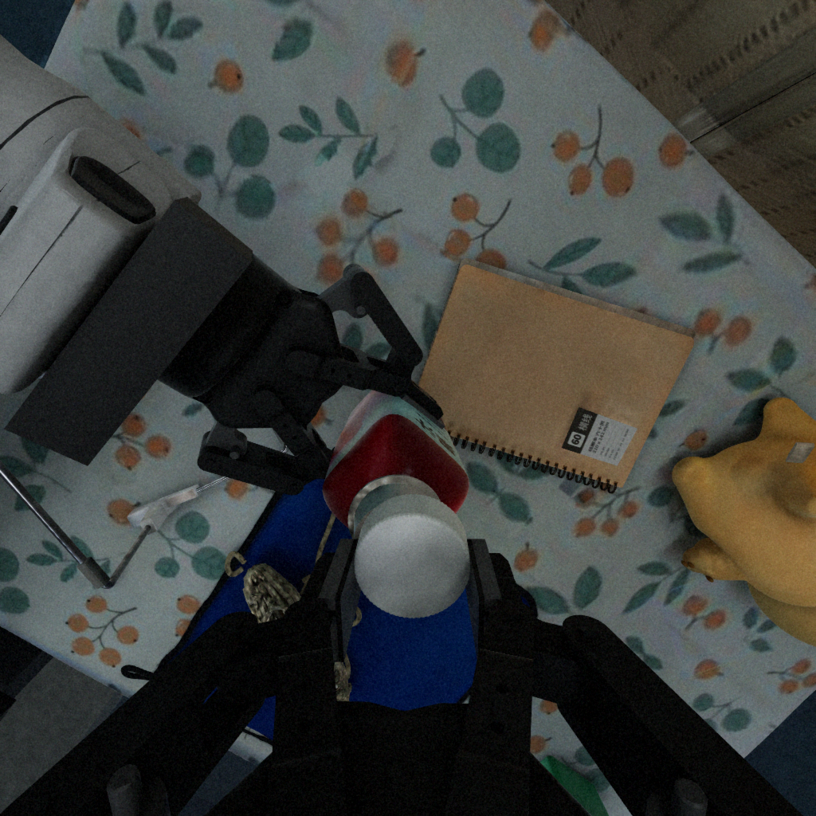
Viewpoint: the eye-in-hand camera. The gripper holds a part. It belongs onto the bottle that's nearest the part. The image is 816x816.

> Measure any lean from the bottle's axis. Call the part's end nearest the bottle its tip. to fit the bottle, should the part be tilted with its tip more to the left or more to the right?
left
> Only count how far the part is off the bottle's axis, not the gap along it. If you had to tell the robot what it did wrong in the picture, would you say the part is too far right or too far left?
I'd say it's too far right.
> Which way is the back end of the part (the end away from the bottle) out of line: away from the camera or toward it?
Toward it
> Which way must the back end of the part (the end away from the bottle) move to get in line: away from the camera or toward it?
Away from the camera
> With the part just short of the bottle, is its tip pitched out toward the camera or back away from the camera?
Back away from the camera
